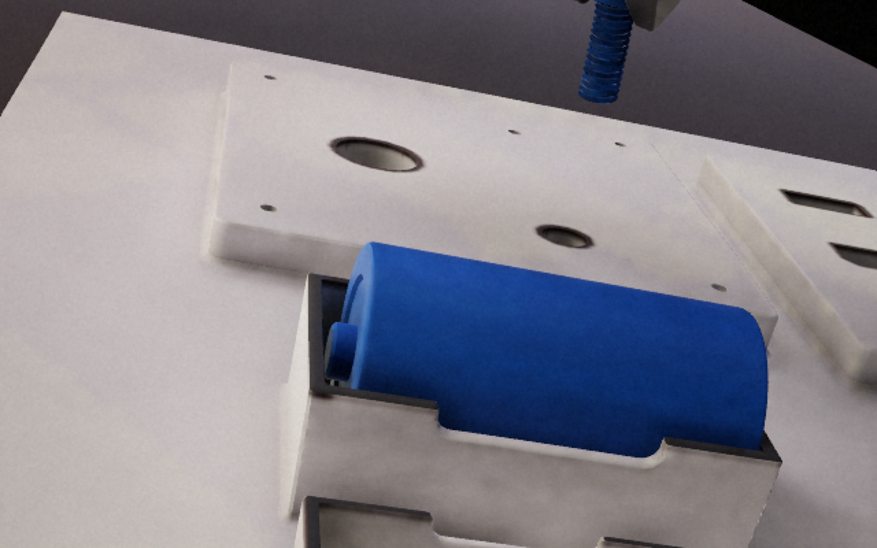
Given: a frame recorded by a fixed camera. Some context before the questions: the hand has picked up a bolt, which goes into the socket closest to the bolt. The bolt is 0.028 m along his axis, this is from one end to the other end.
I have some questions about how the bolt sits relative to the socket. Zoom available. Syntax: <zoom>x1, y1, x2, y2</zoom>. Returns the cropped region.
<zoom>400, 0, 760, 360</zoom>
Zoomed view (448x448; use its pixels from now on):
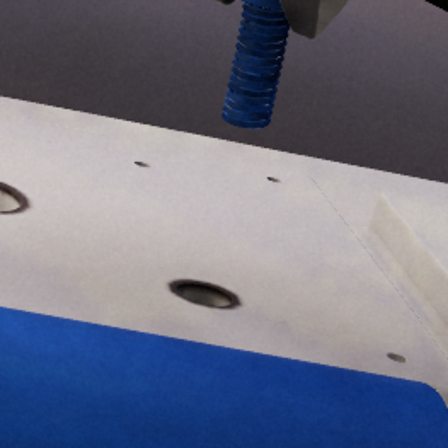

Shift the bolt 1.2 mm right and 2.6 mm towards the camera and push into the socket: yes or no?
No. That move goes the wrong way. Tilt the bolt's rear end 4° right and 7° away from the camera, pivoting on its lower end. Move the bolt 1.2 mm right and 2.6 mm away from the camera. Then push it straight in.

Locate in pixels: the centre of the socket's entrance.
(204, 294)

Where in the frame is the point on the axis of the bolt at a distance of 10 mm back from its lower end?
(257, 59)

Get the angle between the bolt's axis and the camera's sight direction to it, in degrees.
69

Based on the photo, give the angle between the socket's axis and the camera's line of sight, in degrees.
71

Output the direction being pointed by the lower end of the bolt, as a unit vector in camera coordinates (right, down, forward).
[-0.13, 0.87, 0.48]

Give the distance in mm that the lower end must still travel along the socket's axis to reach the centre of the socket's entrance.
30.7 mm

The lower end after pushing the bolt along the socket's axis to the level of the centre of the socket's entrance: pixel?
(196, 297)

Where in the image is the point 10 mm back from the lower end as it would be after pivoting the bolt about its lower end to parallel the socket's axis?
(262, 58)
